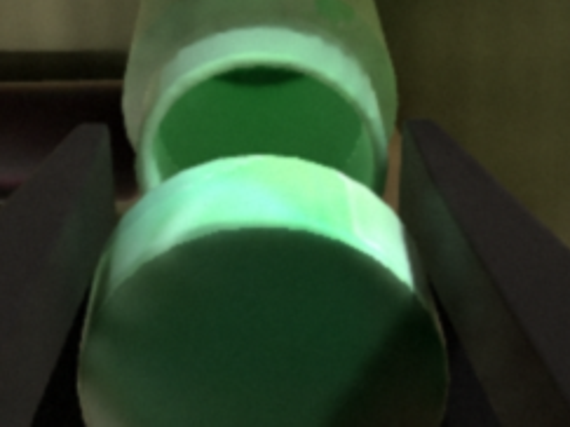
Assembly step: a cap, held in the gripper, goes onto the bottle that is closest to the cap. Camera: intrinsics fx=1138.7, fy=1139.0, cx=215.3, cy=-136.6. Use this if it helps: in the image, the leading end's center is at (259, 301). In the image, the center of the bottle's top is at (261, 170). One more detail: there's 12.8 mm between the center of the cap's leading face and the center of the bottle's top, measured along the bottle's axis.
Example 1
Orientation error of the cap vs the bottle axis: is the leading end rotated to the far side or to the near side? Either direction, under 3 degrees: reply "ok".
ok

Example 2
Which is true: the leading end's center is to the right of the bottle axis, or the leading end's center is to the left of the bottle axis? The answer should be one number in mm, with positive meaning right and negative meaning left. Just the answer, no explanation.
-0.5

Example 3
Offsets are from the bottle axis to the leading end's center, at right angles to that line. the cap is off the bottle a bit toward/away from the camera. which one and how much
away, 5.1 mm

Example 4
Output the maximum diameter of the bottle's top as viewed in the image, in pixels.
256

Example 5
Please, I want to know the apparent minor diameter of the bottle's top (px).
224

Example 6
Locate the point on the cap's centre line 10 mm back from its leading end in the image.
(262, 381)

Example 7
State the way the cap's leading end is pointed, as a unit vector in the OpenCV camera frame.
[0.01, -0.27, 0.96]

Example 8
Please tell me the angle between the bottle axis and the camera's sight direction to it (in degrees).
31

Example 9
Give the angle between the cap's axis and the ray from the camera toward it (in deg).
37

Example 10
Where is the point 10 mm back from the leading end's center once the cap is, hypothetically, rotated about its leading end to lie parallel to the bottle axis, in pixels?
(261, 382)

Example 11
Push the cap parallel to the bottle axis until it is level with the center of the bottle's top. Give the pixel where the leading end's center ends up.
(257, 216)

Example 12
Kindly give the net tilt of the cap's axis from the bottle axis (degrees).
1
